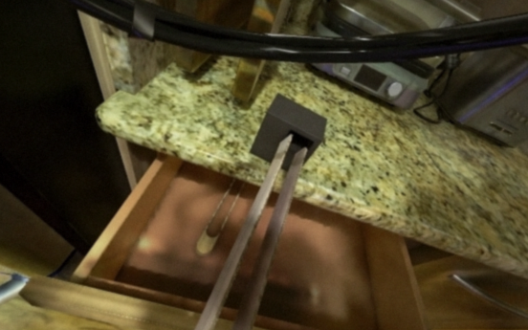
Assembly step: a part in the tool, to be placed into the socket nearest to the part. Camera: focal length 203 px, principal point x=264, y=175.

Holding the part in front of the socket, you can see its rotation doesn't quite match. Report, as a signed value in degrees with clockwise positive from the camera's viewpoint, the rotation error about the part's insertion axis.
+18 degrees

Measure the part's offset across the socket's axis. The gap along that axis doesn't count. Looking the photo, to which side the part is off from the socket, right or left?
Left

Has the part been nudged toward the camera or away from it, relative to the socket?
Away from it
